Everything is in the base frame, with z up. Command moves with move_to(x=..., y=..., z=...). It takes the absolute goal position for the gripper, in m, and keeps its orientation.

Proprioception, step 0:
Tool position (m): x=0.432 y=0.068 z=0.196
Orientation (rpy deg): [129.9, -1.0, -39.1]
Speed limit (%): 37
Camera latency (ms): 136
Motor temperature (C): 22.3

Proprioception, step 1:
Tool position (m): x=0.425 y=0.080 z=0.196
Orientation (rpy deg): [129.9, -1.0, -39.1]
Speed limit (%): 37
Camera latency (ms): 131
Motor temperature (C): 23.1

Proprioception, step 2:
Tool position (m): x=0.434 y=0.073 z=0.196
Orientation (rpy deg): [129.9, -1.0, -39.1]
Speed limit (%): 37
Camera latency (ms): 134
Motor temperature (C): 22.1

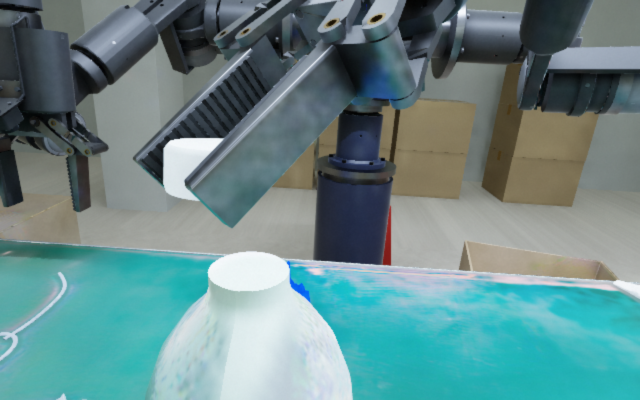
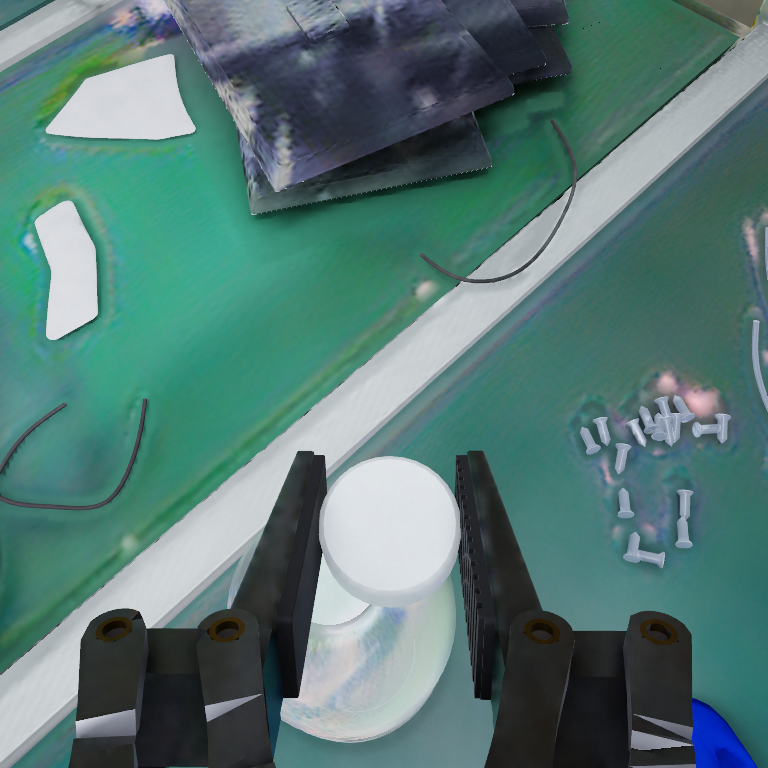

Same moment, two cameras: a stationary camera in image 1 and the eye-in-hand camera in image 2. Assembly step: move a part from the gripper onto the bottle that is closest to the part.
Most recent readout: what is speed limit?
37%
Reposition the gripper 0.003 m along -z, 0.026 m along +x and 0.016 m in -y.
move_to(x=0.460, y=0.057, z=0.193)
